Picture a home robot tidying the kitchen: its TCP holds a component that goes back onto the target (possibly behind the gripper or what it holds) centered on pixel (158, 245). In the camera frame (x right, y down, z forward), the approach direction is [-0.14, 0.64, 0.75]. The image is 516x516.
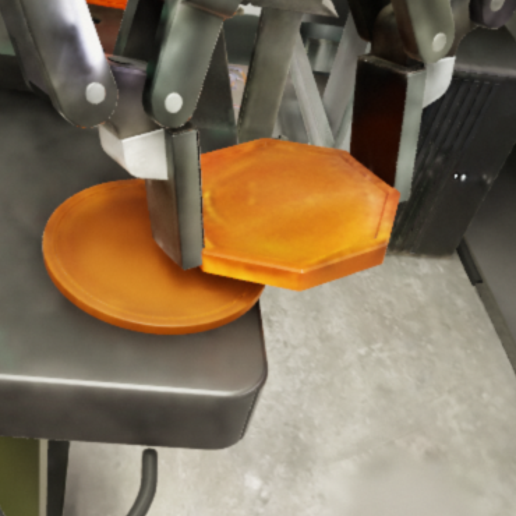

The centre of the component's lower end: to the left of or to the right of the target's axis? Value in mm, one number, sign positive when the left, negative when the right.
-32.7

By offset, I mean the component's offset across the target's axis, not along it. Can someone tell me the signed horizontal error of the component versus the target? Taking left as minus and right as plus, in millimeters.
+32.7 mm

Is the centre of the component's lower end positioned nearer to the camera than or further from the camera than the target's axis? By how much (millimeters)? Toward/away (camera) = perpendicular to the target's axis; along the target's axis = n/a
12.6 mm further

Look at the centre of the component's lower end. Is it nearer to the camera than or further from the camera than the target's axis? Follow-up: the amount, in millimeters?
12.6 mm further

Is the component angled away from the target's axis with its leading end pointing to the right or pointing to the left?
Right
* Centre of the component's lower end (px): [279, 217]
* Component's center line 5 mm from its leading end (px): [280, 202]
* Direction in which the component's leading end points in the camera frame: [0.01, 0.66, 0.75]
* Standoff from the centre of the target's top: 9.7 mm
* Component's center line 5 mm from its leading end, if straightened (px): [283, 203]
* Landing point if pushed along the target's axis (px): [271, 243]
